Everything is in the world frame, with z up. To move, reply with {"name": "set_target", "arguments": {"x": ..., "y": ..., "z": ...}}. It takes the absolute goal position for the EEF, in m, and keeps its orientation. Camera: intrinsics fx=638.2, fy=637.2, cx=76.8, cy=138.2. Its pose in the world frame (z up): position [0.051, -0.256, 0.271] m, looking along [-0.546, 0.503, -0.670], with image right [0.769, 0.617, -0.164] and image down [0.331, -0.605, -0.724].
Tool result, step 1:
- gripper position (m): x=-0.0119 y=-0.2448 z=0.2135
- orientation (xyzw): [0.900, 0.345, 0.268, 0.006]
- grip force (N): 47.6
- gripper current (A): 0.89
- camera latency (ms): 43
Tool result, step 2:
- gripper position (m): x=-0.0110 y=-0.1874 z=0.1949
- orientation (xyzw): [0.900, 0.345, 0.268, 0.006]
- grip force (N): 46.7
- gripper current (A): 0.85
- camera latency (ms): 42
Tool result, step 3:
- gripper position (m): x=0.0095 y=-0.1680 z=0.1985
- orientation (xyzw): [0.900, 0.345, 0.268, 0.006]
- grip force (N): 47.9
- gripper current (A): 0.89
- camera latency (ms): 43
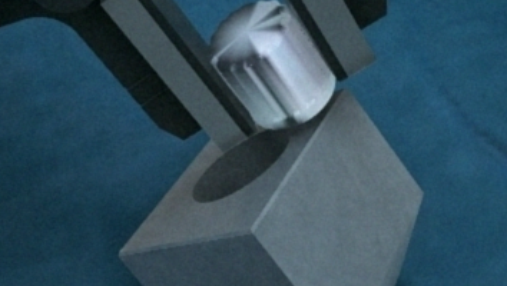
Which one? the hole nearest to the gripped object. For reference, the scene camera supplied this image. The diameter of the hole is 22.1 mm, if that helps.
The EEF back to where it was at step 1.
{"name": "set_target", "arguments": {"x": -0.0119, "y": -0.2448, "z": 0.2135}}
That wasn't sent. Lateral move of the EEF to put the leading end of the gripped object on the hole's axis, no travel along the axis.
{"name": "set_target", "arguments": {"x": 0.0022, "y": -0.1803, "z": 0.1922}}
